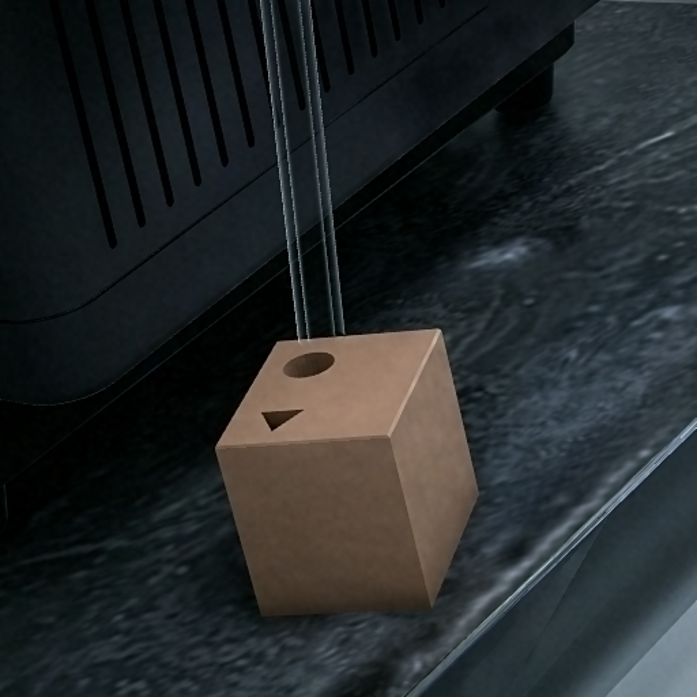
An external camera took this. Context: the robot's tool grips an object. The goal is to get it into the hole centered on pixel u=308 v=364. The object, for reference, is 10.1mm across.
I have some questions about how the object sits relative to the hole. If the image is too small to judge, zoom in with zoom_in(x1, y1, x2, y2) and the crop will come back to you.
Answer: zoom_in(190, 230, 420, 460)
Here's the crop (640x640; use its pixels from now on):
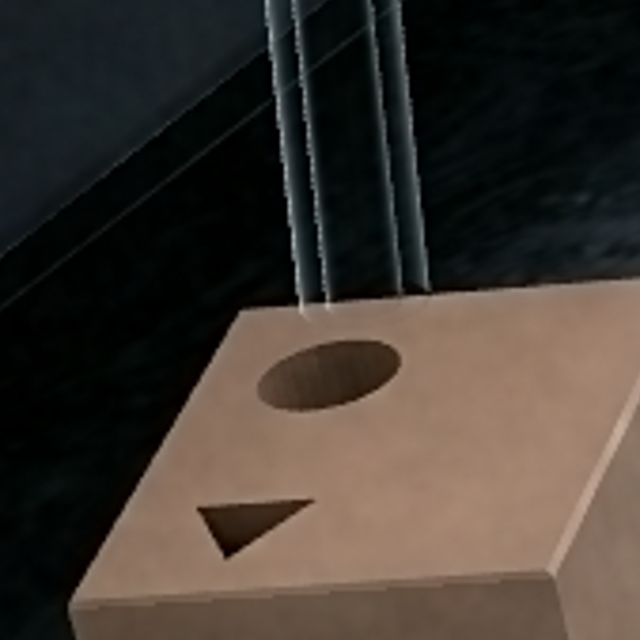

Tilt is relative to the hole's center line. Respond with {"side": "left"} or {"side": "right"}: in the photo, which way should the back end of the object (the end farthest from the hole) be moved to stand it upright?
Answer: {"side": "left"}

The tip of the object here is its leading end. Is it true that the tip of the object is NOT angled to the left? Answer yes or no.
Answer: no

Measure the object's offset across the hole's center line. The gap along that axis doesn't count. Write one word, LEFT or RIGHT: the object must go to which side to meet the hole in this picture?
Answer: LEFT

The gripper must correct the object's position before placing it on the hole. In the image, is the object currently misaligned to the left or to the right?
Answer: To the right

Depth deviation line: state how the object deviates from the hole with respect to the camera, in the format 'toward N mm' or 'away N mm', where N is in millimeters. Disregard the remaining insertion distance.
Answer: away 9.1 mm

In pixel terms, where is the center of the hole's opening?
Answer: (328, 375)

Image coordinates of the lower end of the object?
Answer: (365, 303)

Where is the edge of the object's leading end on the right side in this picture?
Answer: (429, 295)

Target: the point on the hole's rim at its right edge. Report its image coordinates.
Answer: (400, 356)

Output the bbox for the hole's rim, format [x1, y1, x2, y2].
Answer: [256, 339, 400, 411]

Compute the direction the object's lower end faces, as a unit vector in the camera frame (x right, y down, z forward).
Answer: [0.10, 0.92, 0.39]

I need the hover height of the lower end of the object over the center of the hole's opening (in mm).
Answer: 0.8 mm

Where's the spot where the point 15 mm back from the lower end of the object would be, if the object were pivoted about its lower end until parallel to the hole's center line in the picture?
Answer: (321, 131)

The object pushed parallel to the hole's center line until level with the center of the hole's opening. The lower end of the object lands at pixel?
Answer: (367, 312)

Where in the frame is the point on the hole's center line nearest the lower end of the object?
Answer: (326, 365)
